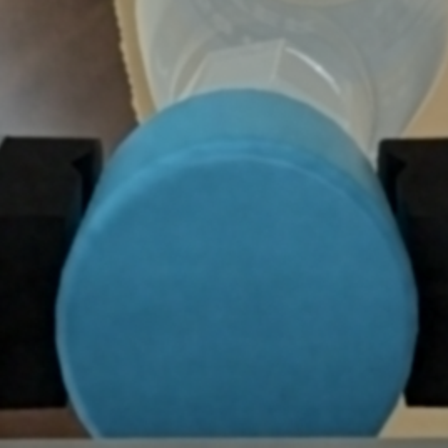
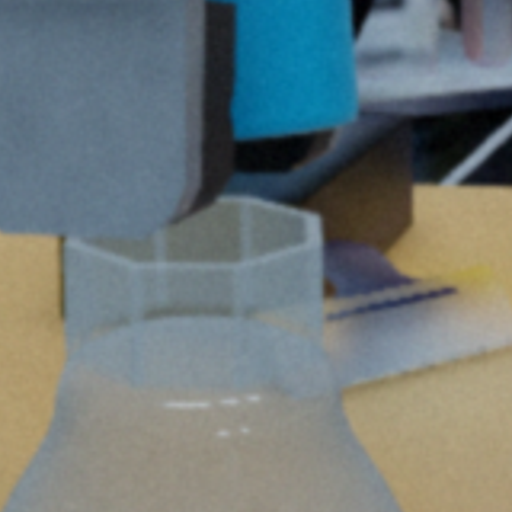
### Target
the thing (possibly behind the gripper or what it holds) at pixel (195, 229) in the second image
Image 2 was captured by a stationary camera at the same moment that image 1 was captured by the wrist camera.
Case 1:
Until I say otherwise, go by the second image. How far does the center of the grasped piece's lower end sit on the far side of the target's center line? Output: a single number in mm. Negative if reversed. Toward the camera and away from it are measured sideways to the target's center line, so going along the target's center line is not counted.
-0.9
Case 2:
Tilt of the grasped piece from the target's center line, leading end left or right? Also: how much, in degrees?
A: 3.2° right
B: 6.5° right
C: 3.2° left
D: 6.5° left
A
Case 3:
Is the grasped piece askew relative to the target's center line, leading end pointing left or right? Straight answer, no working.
Right
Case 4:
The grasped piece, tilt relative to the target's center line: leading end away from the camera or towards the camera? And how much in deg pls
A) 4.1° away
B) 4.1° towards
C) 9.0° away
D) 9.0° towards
D
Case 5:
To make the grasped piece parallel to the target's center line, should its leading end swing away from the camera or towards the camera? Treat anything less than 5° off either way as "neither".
Away
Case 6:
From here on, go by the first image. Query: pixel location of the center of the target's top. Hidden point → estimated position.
(257, 180)
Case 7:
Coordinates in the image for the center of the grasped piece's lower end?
(239, 234)
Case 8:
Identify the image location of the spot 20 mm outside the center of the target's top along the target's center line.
(230, 305)
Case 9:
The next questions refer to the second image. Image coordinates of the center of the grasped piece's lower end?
(195, 134)
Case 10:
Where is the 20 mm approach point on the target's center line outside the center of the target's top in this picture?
(192, 20)
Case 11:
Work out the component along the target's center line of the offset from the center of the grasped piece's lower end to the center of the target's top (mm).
9.3 mm
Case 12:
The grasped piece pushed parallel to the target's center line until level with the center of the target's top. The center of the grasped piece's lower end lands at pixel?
(196, 231)
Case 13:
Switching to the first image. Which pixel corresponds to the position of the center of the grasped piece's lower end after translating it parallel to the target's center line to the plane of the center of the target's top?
(250, 183)
